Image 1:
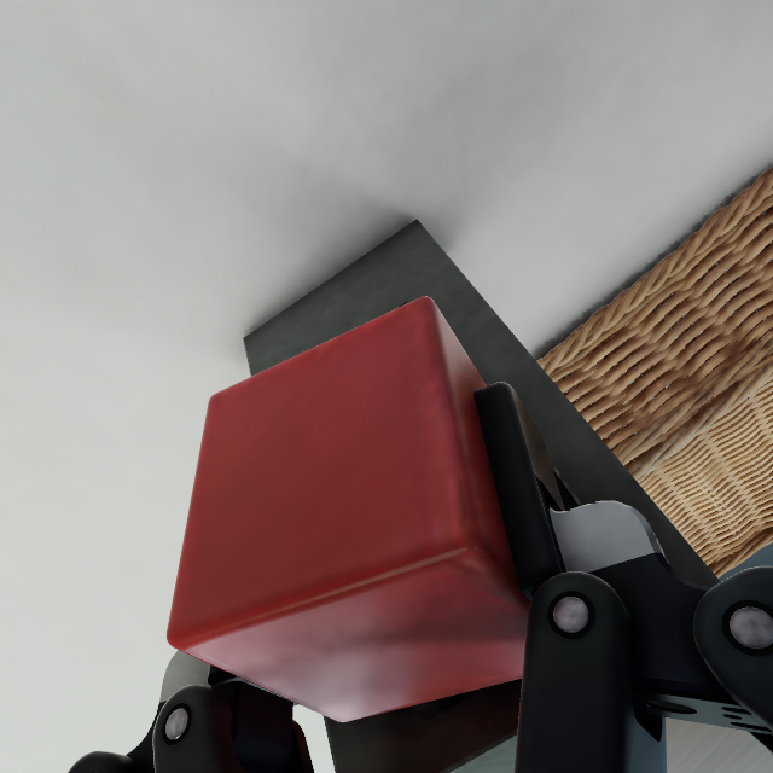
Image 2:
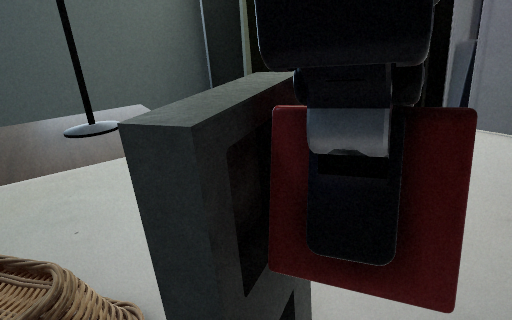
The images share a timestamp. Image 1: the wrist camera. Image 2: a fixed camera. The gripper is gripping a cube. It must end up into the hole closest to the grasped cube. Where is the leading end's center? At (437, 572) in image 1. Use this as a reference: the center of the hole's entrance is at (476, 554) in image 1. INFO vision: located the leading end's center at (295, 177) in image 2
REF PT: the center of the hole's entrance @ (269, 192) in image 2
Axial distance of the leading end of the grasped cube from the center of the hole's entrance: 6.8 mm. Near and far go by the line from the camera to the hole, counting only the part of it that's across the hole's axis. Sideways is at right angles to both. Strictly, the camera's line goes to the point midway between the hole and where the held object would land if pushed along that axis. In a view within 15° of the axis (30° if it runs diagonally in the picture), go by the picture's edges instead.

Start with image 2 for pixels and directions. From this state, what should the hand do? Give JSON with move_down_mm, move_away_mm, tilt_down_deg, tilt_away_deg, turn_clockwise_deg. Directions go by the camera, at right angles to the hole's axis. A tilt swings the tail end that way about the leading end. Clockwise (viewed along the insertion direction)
{"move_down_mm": 6.5, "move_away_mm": -5.7, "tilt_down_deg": 0, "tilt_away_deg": 0, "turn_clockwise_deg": -15}
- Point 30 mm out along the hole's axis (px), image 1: (416, 488)
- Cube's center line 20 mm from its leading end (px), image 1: (393, 530)
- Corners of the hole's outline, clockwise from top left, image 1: (354, 525), (521, 419), (646, 593), (419, 725)
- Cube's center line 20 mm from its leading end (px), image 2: (352, 183)
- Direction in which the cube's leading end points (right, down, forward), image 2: [-0.90, -0.08, 0.42]
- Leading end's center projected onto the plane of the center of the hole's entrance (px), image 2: (277, 175)
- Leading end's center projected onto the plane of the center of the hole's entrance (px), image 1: (450, 584)
